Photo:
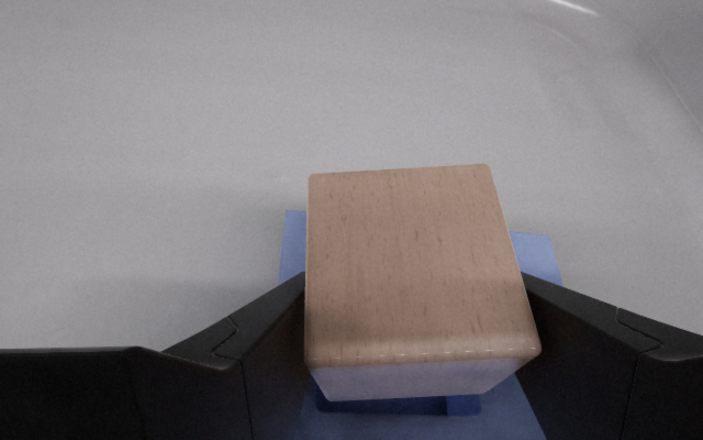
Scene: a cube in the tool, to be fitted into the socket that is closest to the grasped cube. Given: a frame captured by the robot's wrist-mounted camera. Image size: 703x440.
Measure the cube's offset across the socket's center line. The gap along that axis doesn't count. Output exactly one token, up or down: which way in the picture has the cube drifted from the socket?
up
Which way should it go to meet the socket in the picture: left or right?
Right
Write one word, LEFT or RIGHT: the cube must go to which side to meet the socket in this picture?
RIGHT
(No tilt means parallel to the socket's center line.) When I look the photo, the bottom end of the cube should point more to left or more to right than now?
left
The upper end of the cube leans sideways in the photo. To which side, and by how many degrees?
Left, 12°
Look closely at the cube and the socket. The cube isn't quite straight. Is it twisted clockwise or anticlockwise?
anticlockwise
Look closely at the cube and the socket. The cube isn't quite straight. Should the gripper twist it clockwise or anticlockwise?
clockwise
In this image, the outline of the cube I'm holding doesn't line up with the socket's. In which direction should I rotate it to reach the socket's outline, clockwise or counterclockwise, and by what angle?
Clockwise, 3°.
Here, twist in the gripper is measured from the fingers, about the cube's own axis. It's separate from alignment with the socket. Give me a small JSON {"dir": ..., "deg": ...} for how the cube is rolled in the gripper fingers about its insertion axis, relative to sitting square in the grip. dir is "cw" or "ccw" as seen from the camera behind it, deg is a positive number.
{"dir": "ccw", "deg": 2}
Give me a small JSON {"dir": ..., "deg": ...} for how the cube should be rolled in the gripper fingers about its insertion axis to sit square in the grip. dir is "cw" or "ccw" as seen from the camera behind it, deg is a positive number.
{"dir": "cw", "deg": 2}
